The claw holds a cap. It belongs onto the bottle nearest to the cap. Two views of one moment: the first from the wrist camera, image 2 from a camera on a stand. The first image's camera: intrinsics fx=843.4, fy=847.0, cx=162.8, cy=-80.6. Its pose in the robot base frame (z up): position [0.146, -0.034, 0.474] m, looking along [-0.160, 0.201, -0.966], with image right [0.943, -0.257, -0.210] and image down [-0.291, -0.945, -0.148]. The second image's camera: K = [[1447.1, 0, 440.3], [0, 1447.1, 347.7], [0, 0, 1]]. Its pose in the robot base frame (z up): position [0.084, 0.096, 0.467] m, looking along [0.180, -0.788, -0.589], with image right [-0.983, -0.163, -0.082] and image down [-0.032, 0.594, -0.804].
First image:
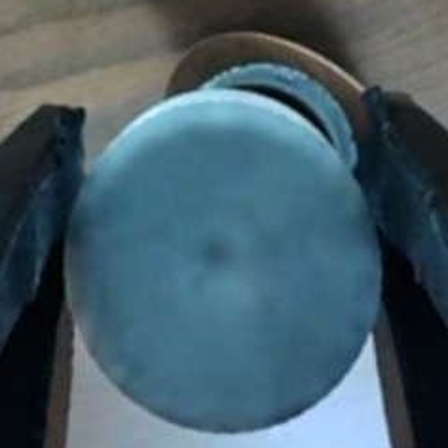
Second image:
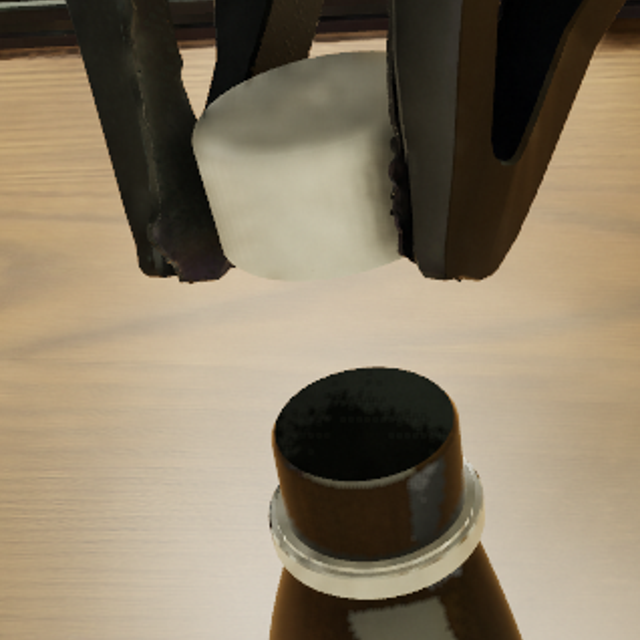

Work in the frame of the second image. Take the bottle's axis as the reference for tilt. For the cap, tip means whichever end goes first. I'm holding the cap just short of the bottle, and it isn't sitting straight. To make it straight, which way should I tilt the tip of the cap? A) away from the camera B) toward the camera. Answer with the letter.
A
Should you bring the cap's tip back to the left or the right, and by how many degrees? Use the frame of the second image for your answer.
The left, 6°
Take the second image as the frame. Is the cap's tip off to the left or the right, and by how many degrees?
The right, 6°
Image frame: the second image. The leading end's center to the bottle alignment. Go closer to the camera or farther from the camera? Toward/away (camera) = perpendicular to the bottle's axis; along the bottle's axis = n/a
closer
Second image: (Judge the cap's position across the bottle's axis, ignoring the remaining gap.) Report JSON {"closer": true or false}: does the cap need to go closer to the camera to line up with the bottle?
{"closer": true}
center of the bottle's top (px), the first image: [252, 171]
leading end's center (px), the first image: [222, 229]
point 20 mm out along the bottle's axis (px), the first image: [234, 193]
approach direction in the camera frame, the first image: [0.21, 0.15, 0.97]
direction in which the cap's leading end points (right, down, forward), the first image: [0.08, 0.14, 0.99]
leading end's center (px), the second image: [344, 216]
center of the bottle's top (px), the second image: [364, 421]
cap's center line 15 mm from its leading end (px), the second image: [315, 102]
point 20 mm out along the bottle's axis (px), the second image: [346, 296]
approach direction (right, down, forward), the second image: [0.08, 0.80, 0.59]
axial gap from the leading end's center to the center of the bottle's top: 30 mm
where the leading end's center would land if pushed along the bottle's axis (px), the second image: [372, 411]
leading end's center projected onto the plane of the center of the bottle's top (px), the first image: [251, 186]
